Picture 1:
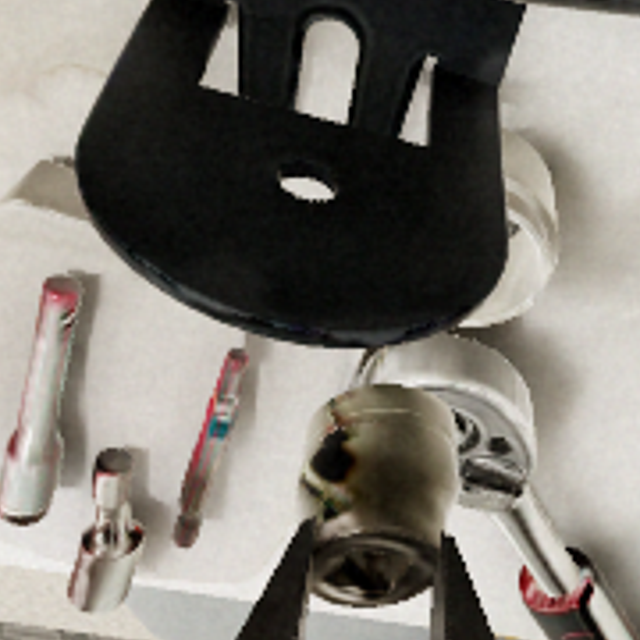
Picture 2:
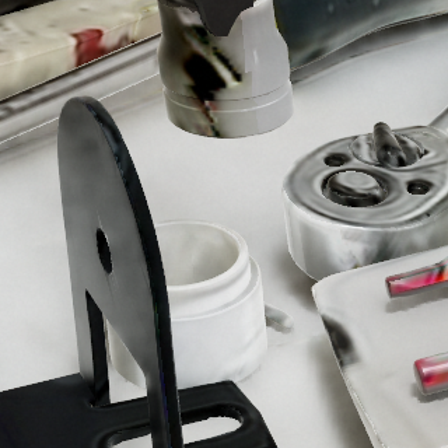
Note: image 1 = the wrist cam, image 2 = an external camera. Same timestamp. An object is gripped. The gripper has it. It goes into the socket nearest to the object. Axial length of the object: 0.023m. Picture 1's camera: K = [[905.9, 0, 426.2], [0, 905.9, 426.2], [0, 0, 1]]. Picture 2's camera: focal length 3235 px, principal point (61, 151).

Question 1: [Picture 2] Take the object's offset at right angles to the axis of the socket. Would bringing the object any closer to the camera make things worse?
Yes
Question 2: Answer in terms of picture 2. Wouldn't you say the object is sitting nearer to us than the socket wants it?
Yes
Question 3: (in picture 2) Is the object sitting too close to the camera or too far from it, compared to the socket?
Too close
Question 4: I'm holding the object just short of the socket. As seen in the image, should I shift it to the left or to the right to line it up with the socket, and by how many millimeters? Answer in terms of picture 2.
To the left, 10.0 mm
